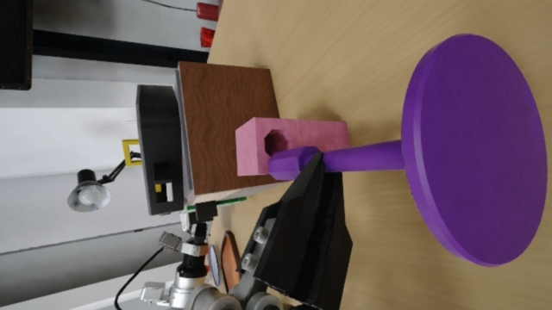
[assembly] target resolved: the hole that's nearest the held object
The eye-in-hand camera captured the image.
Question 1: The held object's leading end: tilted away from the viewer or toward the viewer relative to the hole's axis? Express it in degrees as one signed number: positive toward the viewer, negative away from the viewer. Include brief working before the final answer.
If it were straight, the held object would be seen about 27° from end-on
It's seen about 25° from end-on
Its tail end leans 27 - 25 = 2° toward the viewer, so its leading end points away from the viewer
Final answer: -2
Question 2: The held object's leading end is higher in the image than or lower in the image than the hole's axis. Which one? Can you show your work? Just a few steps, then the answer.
Leading end at [279, 166], hole at [278, 144]
Gap along the axis ≈ 2.7 mm
Pushed straight in, it lands at [278, 166]
Its miss has a component of 20.8 px toward the bottom of the picture
Scale that way ≈ 1.45 px/mm
Offset = 20.8 / 1.45 = 14.3 mm
Final answer: lower
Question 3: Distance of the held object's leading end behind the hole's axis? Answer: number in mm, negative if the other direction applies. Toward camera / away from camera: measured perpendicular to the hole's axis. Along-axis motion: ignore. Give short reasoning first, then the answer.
Leading end at [279, 166], hole at [278, 144]
Gap along the axis ≈ 2.7 mm
Pushed straight in, it lands at [278, 166]
Its miss has a component of 5.8 px toward the viewer
Scale that way ≈ 1.29 px/mm
Offset = 5.8 / 1.29 = 4.5 mm
Final answer: -4.5
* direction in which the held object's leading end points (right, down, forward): [-0.41, 0.08, 0.91]
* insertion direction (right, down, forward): [-0.43, 0.11, 0.89]
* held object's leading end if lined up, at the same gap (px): [280, 144]
